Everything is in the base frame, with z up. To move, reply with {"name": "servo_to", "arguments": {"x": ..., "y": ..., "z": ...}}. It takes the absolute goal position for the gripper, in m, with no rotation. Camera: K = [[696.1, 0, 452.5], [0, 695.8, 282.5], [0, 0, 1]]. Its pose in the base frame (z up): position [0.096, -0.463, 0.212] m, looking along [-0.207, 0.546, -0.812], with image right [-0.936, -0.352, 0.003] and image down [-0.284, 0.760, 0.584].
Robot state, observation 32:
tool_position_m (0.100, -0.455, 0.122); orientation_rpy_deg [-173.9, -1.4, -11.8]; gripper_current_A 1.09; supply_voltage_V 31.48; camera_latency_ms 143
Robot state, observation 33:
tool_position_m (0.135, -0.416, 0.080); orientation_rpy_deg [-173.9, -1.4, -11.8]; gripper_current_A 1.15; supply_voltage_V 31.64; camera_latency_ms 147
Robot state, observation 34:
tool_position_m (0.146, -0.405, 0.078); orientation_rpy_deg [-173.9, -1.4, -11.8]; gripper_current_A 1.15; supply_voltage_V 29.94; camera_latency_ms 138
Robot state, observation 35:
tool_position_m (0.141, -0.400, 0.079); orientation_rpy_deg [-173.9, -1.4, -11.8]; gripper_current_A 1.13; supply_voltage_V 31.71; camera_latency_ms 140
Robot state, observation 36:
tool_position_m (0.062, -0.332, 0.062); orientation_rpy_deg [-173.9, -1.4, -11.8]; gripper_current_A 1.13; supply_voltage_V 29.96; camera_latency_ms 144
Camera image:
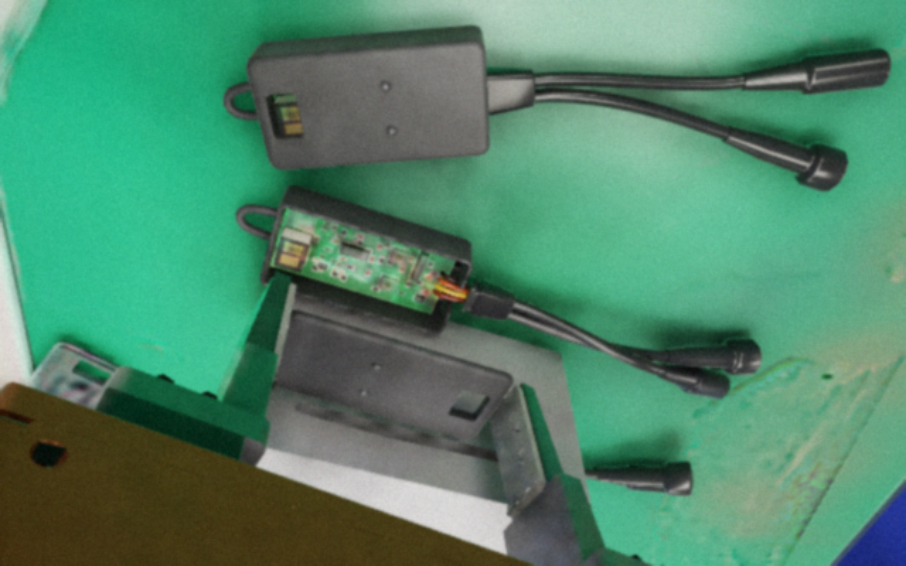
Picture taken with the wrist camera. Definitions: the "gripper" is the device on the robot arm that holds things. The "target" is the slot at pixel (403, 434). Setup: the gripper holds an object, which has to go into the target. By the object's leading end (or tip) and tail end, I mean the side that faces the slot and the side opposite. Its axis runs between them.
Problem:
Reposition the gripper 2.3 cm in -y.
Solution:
{"name": "servo_to", "arguments": {"x": 0.062, "y": -0.355, "z": 0.062}}
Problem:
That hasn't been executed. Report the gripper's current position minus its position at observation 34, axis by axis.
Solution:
(-0.084, 0.073, -0.016)
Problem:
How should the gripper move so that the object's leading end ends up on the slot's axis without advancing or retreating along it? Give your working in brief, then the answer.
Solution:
Now at (0.062, -0.332, 0.062)
Move by (-0.012, 0.000, 0.003)
x: 0.062 - 0.012 = 0.050
y: -0.332 + 0.000 = -0.332
z: 0.062 + 0.003 = 0.065
Answer: {"name": "servo_to", "arguments": {"x": 0.050, "y": -0.332, "z": 0.065}}
